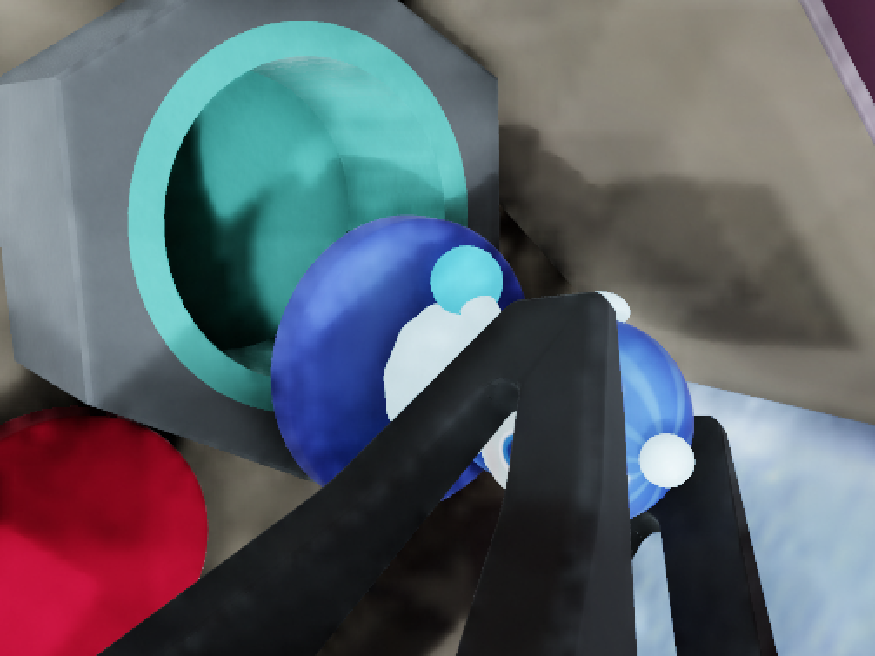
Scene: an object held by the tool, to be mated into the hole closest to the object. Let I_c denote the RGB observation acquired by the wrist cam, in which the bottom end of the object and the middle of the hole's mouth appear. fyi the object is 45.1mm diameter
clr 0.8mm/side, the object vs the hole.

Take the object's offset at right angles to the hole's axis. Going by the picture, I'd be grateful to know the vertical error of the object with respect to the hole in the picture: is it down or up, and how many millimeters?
Down, 17.6 mm
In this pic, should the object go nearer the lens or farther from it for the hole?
Nearer
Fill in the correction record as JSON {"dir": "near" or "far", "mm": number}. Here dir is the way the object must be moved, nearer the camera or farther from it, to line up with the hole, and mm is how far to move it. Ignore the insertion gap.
{"dir": "near", "mm": 18.1}
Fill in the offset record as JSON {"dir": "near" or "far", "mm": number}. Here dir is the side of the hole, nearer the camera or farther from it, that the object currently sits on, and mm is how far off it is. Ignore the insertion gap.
{"dir": "far", "mm": 18.1}
